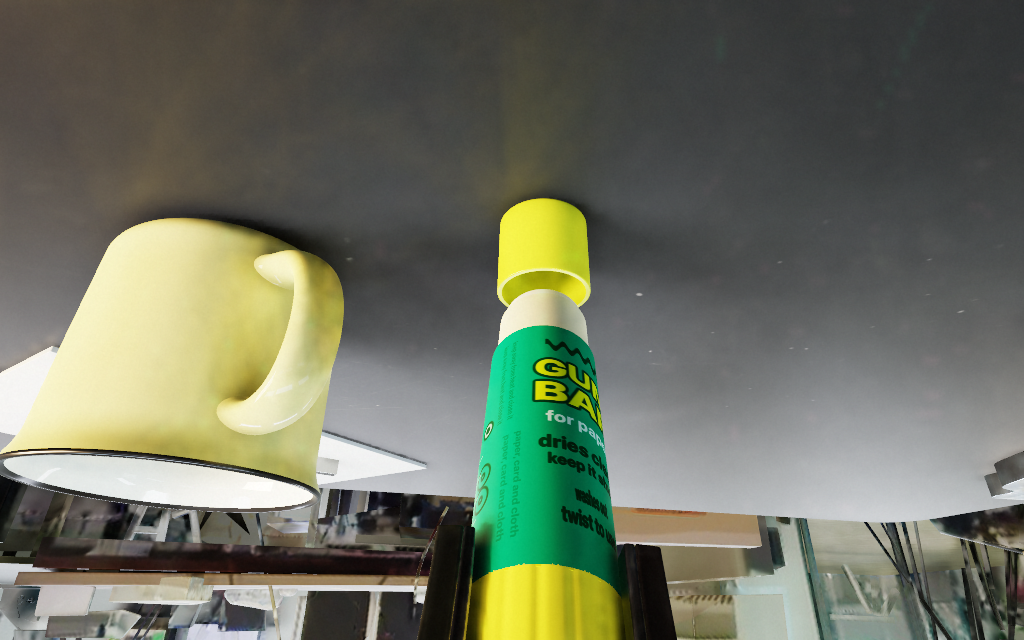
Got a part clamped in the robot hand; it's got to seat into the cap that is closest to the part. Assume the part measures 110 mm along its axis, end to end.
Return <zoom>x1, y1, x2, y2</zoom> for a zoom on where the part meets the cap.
<zoom>250, 130, 760, 640</zoom>
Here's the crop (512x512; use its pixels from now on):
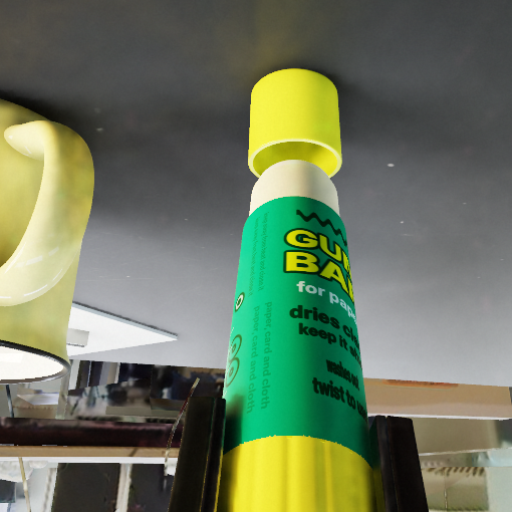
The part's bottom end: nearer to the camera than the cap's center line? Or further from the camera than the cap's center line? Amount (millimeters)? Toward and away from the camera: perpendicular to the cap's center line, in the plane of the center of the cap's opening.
Further, 0.5 mm
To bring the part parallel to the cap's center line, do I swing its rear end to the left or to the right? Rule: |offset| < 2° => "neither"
neither
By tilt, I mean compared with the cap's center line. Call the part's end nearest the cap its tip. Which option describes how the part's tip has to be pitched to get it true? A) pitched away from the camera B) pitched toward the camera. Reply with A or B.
B
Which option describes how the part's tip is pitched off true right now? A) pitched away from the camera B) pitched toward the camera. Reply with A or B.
A
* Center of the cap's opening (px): (294, 164)
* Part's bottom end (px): (294, 191)
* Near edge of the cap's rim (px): (294, 141)
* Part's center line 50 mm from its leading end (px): (294, 306)
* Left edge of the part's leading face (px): (255, 191)
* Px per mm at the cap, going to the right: 3.1
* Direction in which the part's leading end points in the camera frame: [0.05, -0.57, 0.82]
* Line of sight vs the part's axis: 35°
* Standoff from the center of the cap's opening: 9.8 mm
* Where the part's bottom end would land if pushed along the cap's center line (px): (294, 165)
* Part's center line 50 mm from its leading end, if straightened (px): (295, 349)
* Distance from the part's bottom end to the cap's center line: 0.5 mm
